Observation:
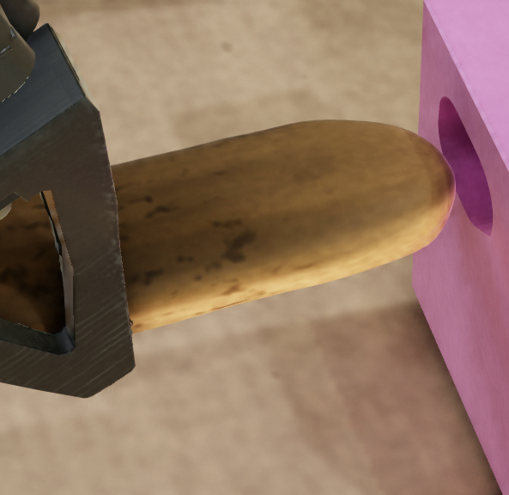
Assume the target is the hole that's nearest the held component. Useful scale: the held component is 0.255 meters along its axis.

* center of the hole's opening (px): (464, 169)
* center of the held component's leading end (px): (450, 172)
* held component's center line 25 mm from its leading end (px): (329, 203)
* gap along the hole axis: 3.0 mm
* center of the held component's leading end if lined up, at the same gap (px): (450, 172)
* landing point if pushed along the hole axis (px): (464, 169)
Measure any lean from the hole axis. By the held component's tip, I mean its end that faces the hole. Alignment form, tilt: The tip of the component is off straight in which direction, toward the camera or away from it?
The tip is off straight by 5° away from the camera.
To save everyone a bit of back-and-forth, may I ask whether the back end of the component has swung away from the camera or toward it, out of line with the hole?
Toward
